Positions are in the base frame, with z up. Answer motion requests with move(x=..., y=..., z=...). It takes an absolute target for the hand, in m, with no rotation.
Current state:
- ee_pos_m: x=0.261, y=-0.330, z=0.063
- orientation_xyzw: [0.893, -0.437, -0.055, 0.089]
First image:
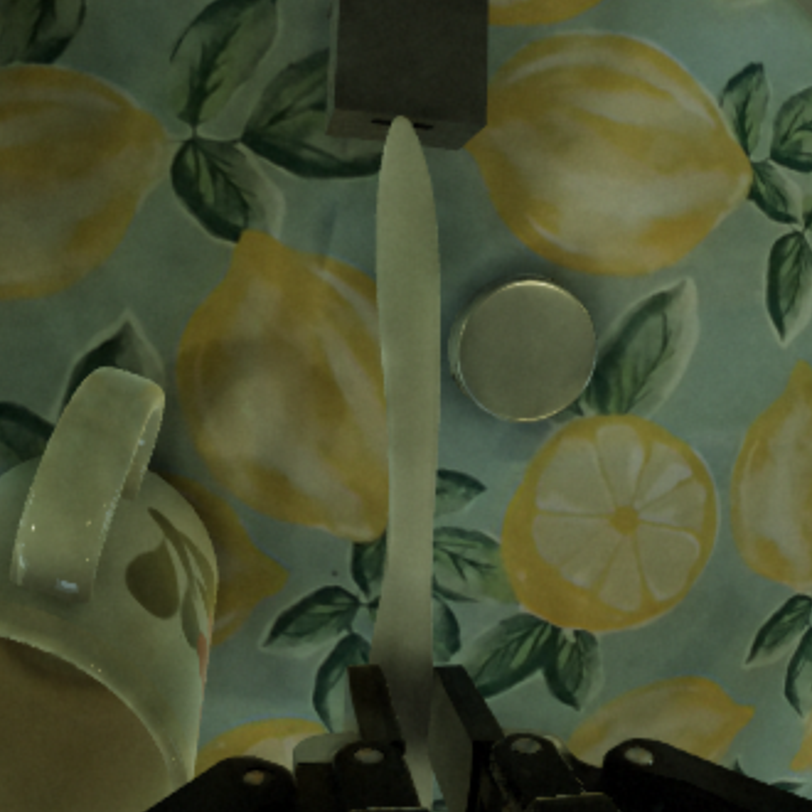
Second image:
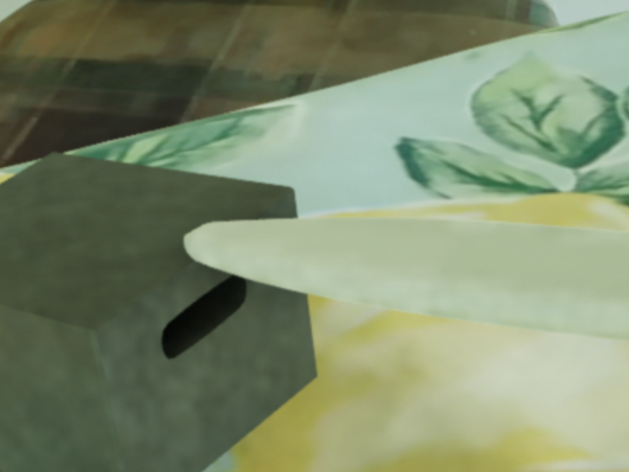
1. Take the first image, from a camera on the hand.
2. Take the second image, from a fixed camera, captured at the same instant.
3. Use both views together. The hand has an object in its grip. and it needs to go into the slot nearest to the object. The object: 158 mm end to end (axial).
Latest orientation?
[0.893, -0.437, -0.055, 0.089]
